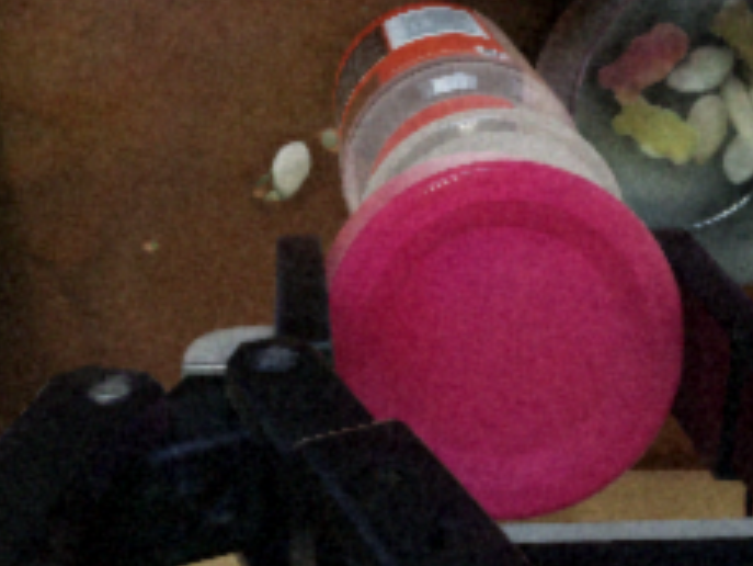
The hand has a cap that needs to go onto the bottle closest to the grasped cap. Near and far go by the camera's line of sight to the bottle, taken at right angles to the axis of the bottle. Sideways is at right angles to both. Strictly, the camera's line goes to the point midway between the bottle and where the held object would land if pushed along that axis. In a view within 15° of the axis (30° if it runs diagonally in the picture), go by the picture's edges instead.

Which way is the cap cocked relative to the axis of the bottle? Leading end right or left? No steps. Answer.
left
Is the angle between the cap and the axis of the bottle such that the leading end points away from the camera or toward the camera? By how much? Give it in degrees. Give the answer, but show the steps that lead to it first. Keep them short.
If it were straight, the cap would be seen about 29° from end-on
It's seen about 15° from end-on
Its back end leans 29 - 15 = 14° toward the camera, so its leading end points away from the camera
So: 14° away
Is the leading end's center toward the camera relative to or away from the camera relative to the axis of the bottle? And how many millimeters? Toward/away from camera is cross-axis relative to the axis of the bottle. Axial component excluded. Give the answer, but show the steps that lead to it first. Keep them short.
Leading end at (481,317), bottle at (493,247)
Gap along the axis ≈ 29.5 mm
Pushed straight on, it lands at (455,242)
Its miss has a component of 17.2 px toward the camera
Scale that way ≈ 4.9 px/mm
Offset = 17.2 / 4.9 = 3.5 mm
So: 3.5 mm toward
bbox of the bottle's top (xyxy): [363, 123, 624, 361]
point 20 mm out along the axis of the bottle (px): (513,295)
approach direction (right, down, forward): [-0.01, -0.33, 0.94]
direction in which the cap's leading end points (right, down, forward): [-0.02, -0.05, 1.00]
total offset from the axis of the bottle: 7.1 mm
